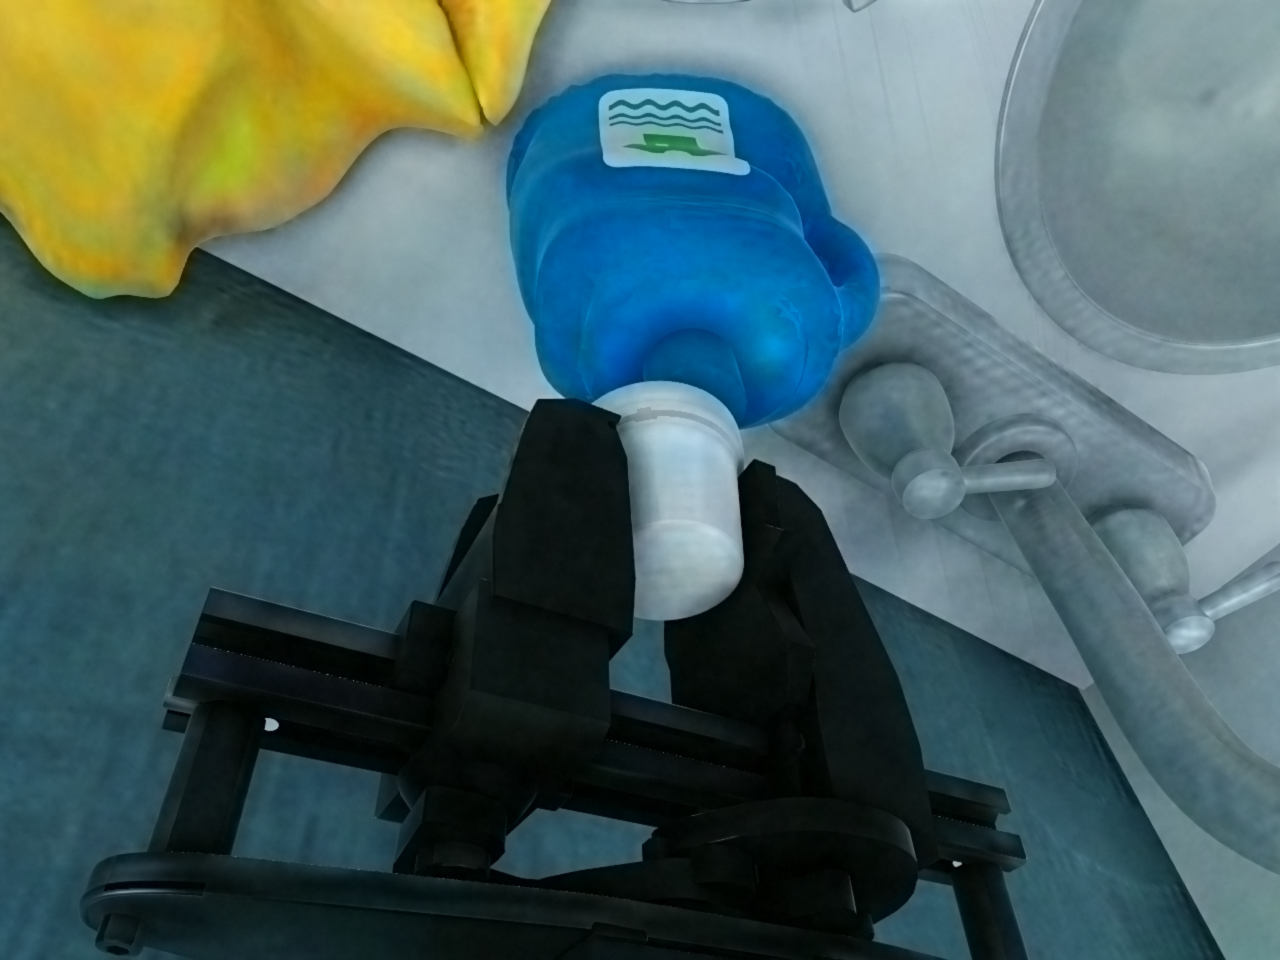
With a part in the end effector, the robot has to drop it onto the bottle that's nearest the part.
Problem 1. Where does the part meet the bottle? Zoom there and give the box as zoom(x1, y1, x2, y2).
zoom(480, 270, 810, 600)
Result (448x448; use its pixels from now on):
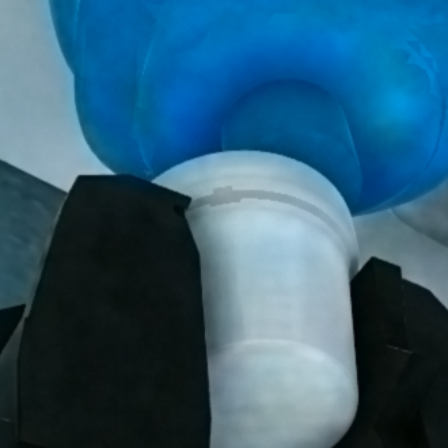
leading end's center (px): [234, 241]
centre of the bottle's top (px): [295, 189]
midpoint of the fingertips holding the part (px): [224, 288]
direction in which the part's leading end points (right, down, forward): [-0.08, -0.69, 0.72]
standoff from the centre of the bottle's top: 12.4 mm
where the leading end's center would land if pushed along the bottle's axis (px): [227, 179]

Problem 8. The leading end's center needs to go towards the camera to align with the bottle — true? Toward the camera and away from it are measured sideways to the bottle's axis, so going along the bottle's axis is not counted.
no

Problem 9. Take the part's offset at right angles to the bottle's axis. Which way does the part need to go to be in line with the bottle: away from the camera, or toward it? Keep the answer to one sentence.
It needs to go away from the camera.

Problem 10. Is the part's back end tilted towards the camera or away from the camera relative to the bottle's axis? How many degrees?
7 degrees away

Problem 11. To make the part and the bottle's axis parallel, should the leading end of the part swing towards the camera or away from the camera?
away
